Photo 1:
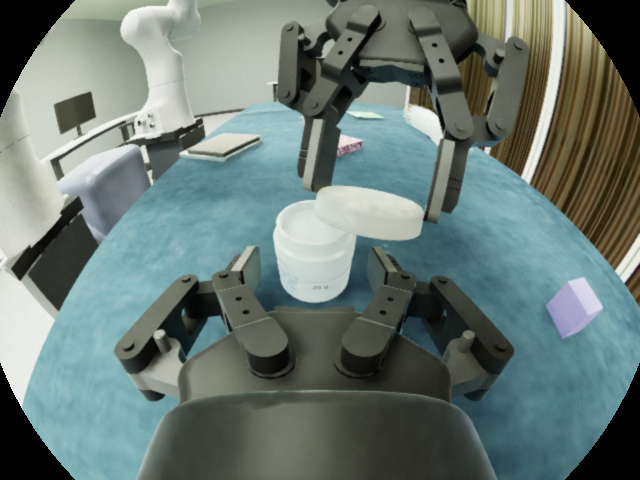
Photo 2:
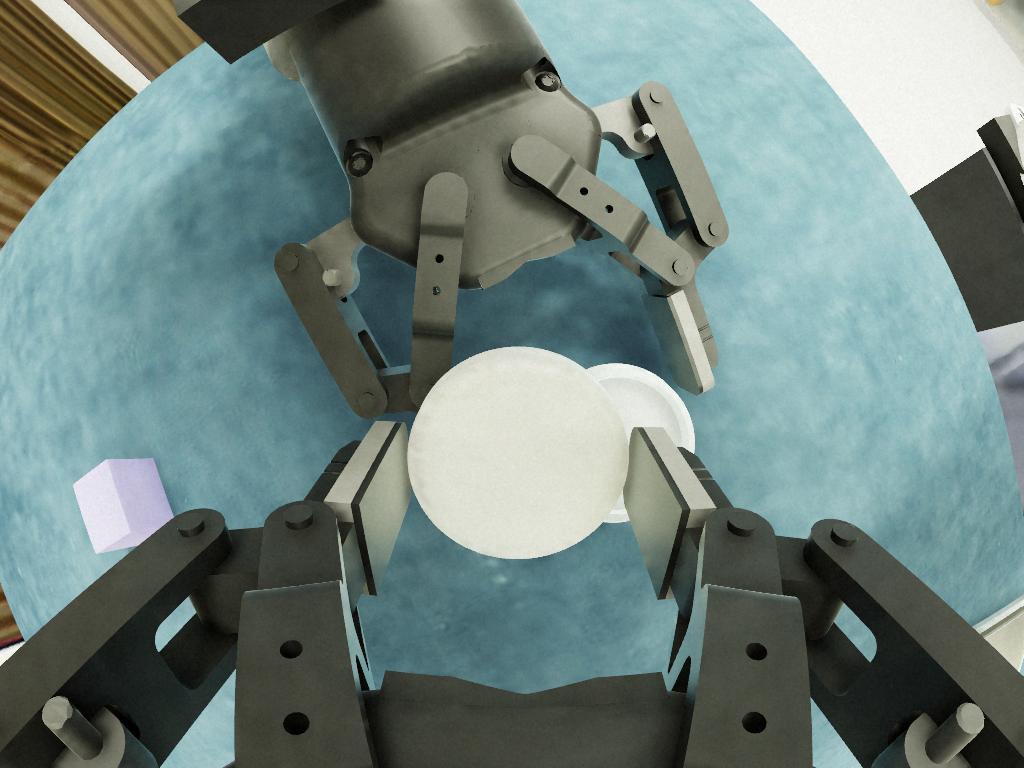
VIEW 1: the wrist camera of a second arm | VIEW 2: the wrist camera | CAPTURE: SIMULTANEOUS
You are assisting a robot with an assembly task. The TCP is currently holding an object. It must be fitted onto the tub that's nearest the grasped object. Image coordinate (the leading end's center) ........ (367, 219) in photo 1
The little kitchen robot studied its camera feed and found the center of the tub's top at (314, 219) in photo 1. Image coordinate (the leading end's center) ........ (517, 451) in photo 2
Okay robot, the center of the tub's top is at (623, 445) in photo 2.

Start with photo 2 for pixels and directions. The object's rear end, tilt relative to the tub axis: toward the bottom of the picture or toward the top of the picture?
down

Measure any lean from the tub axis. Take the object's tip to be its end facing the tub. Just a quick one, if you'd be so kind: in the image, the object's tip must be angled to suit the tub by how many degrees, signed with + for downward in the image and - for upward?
+19°

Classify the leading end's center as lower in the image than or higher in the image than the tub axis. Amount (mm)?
lower, 0.8 mm

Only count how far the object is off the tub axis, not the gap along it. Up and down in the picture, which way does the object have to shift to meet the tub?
Up
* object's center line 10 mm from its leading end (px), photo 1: (371, 200)
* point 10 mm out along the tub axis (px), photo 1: (315, 204)
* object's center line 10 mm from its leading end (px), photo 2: (518, 466)
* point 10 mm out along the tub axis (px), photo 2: (630, 447)
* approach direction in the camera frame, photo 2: [0.04, 0.08, 1.00]
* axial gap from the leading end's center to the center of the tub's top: 9.2 mm
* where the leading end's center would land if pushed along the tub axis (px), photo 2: (518, 449)
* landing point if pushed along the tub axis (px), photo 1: (365, 233)

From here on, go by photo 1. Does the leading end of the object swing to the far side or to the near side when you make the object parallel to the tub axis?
far side

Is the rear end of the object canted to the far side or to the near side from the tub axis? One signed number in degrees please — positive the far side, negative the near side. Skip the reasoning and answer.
18

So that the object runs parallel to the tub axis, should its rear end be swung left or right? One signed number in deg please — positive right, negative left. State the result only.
-4

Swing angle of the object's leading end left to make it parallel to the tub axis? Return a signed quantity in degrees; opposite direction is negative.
-4
